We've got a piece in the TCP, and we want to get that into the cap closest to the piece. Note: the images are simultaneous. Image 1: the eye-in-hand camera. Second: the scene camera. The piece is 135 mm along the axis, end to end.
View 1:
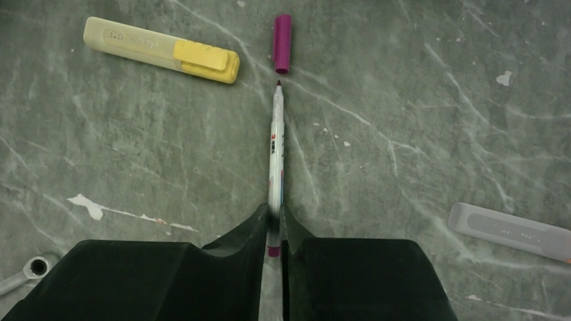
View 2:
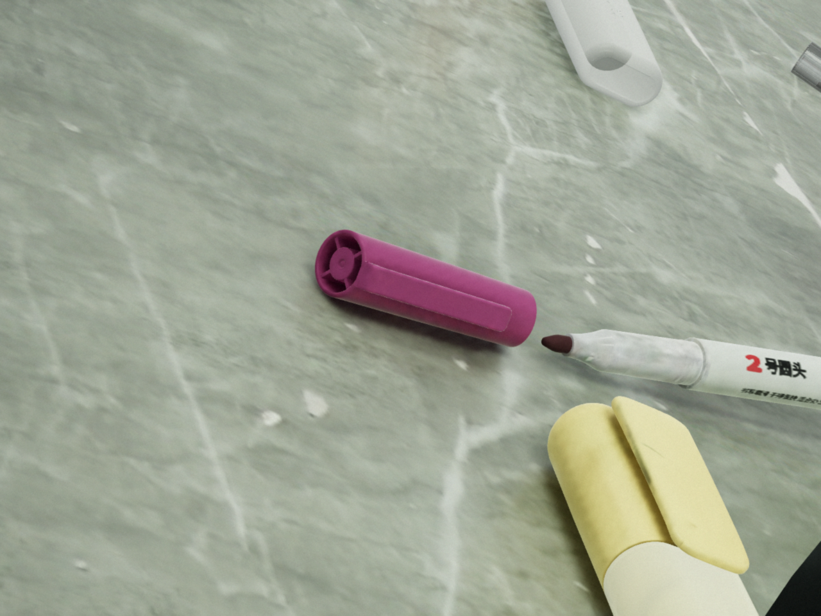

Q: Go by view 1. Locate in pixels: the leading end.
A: [279, 80]
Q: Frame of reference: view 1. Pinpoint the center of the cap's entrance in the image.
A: [281, 71]
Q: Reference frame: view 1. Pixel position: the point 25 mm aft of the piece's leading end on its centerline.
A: [278, 110]
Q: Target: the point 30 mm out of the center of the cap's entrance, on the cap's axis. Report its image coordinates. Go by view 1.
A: [280, 109]
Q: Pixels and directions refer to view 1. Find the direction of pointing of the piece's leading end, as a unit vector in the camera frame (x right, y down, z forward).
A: [0.02, -1.00, 0.09]
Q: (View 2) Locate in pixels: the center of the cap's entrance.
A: [517, 318]
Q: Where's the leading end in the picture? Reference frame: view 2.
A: [542, 341]
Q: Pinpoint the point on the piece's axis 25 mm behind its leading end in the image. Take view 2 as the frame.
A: [648, 357]
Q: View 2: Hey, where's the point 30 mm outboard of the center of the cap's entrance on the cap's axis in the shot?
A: [636, 355]
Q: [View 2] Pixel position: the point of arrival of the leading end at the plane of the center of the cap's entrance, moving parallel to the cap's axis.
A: [516, 333]
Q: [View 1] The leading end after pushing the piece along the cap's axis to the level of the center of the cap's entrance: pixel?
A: [279, 72]
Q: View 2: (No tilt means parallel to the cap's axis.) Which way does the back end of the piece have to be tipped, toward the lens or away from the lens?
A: Away from the lens
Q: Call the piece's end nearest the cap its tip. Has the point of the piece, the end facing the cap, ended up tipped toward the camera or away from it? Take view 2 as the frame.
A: Away from it
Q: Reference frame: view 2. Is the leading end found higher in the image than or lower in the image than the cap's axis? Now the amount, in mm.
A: 2.6 mm lower
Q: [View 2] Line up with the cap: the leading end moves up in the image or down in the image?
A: Up
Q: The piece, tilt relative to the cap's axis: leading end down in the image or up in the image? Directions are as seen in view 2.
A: Down
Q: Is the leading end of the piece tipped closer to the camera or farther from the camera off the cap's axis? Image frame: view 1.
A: Farther
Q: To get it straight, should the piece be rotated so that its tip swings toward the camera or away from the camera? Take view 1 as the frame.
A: Toward the camera
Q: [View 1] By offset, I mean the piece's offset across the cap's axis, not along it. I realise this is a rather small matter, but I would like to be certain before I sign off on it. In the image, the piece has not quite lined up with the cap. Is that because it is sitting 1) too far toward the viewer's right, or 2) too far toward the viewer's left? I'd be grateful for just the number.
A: 2
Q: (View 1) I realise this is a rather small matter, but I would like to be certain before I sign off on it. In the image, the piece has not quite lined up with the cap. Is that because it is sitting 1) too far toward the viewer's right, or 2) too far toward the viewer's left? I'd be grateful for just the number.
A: 2
